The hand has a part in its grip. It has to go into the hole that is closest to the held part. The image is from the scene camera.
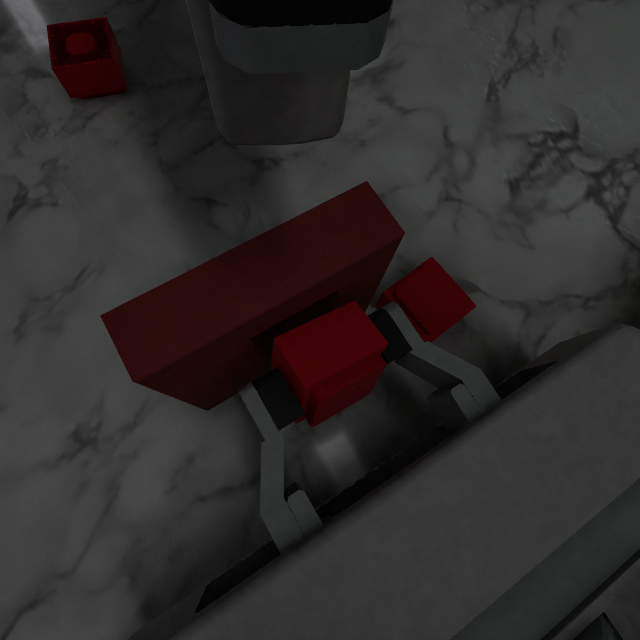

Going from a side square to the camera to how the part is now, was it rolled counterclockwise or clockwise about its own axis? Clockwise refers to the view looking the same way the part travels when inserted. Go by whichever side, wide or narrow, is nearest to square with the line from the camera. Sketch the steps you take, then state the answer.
Across its leading end, its midline runs from (271, 361) to (346, 324)
Square to the camera, that would run from (273, 367) to (346, 316)
So it's rolled about 22° clockwise
Answer: clockwise
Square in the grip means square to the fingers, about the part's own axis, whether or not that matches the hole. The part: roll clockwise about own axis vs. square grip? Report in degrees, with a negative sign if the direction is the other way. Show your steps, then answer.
Across its leading end, its midline runs from (271, 361) to (346, 324)
Square in the fingers, that would run from (271, 364) to (347, 320)
So it's rolled about 10° clockwise
Answer: +10
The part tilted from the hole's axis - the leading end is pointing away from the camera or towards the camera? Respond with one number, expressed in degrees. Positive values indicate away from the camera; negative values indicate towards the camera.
+11
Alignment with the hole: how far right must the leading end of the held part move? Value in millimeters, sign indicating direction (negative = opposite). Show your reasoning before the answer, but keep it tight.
Leading end at (310, 342), hole at (296, 327)
Gap along the axis ≈ 7.0 mm
Pushed straight in, it lands at (300, 325)
Its miss has a component of 4.2 px right
Scale that way ≈ 2.8 px/mm
Offset = 4.2 / 2.8 = 1.5 mm
Answer: -1.5
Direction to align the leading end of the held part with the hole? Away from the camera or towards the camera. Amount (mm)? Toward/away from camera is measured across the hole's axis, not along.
towards, 1.3 mm
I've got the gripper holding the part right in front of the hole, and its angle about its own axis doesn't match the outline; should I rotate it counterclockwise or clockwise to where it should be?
Rotate it 13° counterclockwise.
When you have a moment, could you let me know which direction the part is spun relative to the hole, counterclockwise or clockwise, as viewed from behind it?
Clockwise
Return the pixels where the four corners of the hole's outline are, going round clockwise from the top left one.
(251, 338), (339, 289), (331, 318), (260, 359)
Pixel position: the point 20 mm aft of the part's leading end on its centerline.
(341, 387)
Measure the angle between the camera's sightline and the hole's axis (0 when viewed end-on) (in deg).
76 degrees
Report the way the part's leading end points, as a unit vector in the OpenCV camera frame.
[-0.54, -0.74, 0.40]
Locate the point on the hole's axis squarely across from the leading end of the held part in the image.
(306, 343)
